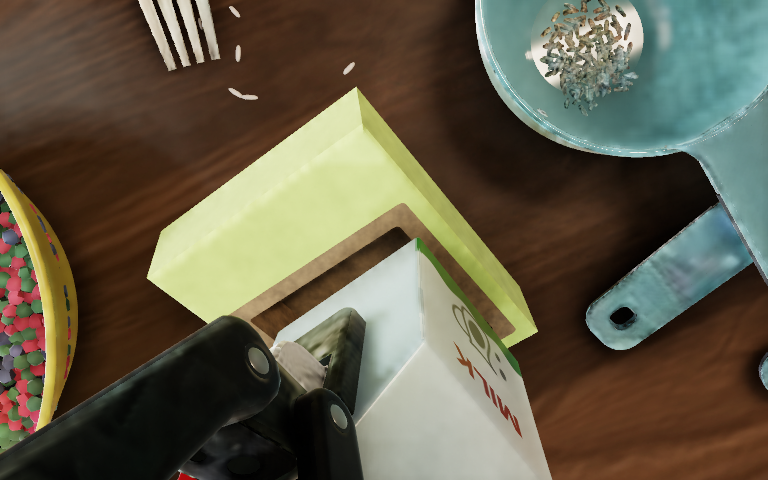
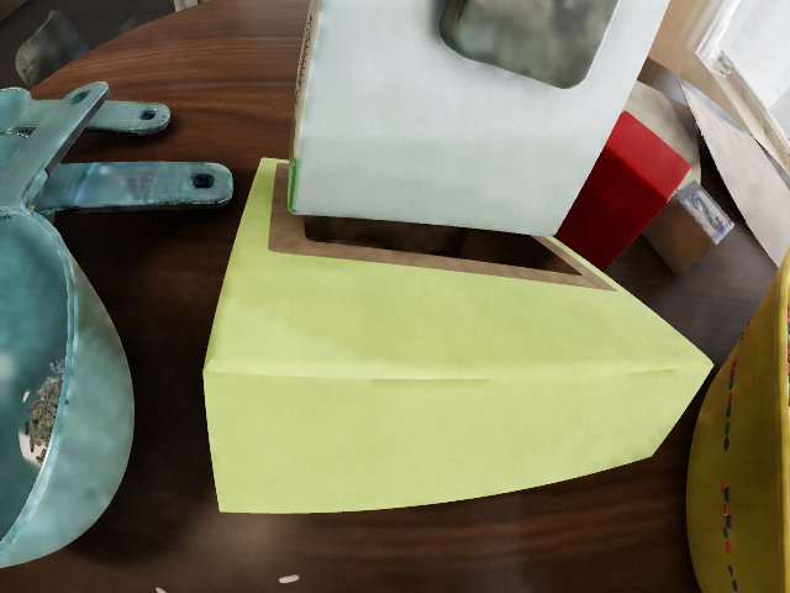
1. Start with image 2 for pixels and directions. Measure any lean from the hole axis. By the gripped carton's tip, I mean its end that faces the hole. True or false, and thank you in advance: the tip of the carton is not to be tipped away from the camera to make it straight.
True
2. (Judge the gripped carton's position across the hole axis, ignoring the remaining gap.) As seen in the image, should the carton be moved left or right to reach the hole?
Right
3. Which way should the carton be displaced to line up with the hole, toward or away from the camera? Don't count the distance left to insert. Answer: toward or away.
toward
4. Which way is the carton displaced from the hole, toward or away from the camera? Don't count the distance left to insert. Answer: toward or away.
away
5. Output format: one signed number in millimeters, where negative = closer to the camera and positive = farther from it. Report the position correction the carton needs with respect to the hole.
-1
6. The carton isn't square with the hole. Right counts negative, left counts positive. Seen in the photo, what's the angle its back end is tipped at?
-2°
